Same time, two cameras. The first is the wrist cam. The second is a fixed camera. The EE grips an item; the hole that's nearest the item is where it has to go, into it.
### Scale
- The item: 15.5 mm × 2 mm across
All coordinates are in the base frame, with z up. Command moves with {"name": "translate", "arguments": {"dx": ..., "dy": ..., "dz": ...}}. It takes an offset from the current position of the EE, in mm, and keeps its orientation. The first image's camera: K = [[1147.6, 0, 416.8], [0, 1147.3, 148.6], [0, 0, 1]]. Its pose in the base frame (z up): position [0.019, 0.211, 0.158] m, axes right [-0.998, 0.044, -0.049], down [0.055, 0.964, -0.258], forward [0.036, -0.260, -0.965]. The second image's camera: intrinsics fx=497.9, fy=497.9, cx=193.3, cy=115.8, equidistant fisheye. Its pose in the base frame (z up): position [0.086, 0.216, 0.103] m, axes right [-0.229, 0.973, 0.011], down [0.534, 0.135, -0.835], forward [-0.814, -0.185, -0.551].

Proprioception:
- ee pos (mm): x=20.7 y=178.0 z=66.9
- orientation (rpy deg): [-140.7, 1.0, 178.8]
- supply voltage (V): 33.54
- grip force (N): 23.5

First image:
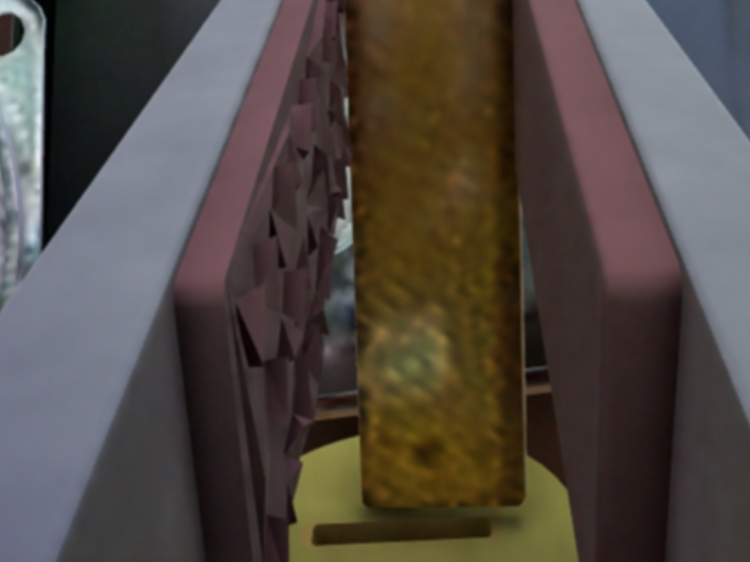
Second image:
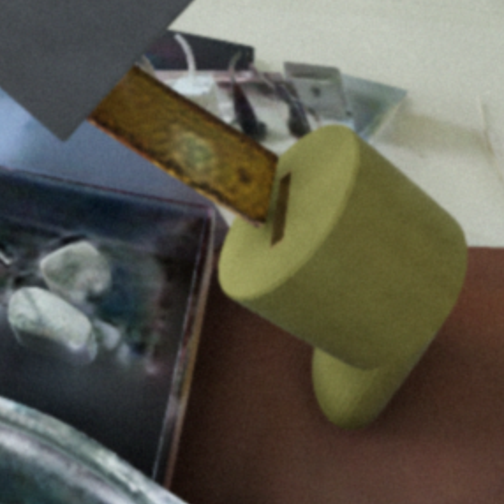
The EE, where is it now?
x=20.7 y=178.0 z=66.9

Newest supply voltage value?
33.54 V

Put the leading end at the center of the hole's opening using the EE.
{"name": "translate", "arguments": {"dx": 3.8, "dy": 1.7, "dz": 0.9}}
